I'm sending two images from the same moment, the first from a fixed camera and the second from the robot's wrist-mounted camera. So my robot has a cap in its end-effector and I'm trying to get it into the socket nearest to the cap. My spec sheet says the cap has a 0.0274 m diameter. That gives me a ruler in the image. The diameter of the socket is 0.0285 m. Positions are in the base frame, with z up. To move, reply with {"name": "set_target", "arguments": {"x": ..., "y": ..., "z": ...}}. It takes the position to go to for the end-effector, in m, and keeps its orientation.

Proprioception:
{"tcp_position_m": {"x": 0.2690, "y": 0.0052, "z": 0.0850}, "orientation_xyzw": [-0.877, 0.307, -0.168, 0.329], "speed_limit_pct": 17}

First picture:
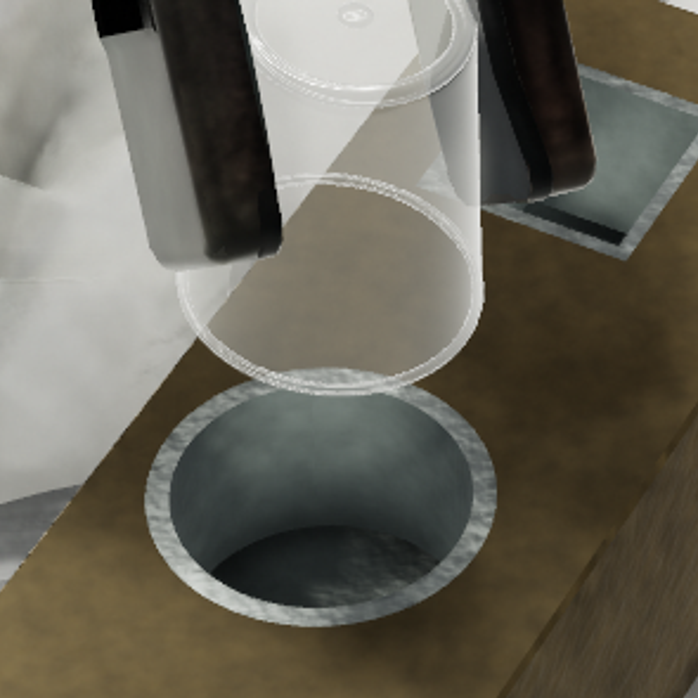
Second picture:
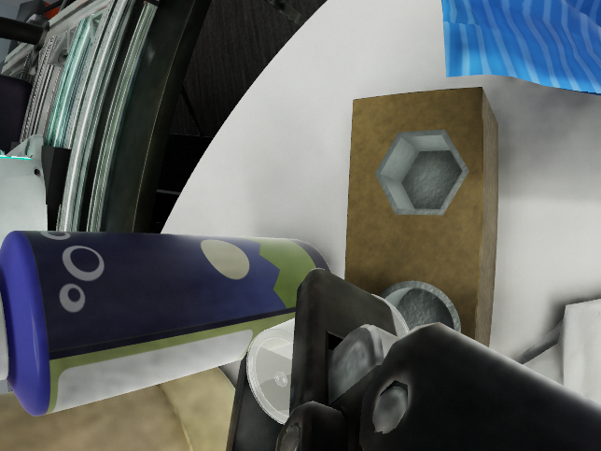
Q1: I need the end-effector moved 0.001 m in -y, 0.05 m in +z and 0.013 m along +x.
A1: {"name": "set_target", "arguments": {"x": 0.2820, "y": 0.0042, "z": 0.1350}}
